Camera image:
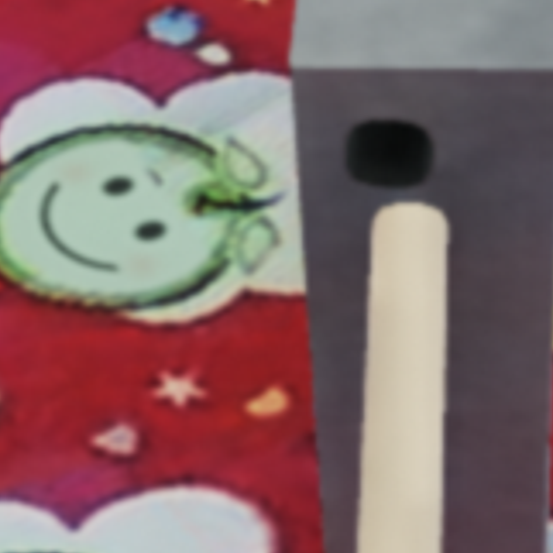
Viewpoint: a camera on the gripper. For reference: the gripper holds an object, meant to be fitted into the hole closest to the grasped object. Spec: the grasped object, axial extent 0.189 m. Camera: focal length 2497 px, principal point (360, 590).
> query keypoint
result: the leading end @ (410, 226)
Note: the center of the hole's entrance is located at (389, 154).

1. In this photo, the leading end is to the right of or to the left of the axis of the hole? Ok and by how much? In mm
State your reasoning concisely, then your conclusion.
Leading end at (410, 226), hole at (389, 154)
Gap along the axis ≈ 10.1 mm
Pushed straight in, it lands at (417, 121)
Its miss has a component of 25.6 px right
Scale that way ≈ 15.11 px/mm
Offset = 25.6 / 15.11 = 1.7 mm
=> 1.7 mm right
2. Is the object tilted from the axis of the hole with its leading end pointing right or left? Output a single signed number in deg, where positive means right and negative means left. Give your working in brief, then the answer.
Leading end at (410, 226)
20 mm back along its center line: (402, 458)
If it were straight, that would be at (394, 461)
The difference has a component of 7.5 px right
At about 17.22 px/mm, that's 7.5 / 17.22 = 0.4 mm
Its tail end leans asin(0.4 / 20) = 1° that way, so its leading end points left
=> -1
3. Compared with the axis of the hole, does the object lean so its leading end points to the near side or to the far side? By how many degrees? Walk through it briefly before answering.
Leading end at (410, 226)
20 mm back along its center line: (402, 458)
If it were straight, that would be at (394, 461)
The difference has a component of 3.8 px to the near side
At about 11.54 px/mm, that's 3.8 / 11.54 = 0.3 mm
Its tail end leans asin(0.3 / 20) = 1° that way, so its leading end points to the far side
=> 1° to the far side
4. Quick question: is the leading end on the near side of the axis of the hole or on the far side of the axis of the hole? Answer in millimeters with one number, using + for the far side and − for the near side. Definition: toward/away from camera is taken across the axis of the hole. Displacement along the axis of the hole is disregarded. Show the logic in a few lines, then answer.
Leading end at (410, 226), hole at (389, 154)
Gap along the axis ≈ 10.1 mm
Pushed straight in, it lands at (417, 121)
Its miss has a component of 35.2 px to the near side
Scale that way ≈ 11.64 px/mm
Offset = 35.2 / 11.64 = 3.0 mm
=> -3.0
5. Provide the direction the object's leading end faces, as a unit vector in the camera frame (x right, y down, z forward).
[0.04, -0.77, 0.64]
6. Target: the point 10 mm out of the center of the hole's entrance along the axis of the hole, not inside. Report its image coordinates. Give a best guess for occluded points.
(381, 258)
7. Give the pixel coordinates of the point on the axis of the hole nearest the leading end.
(381, 259)
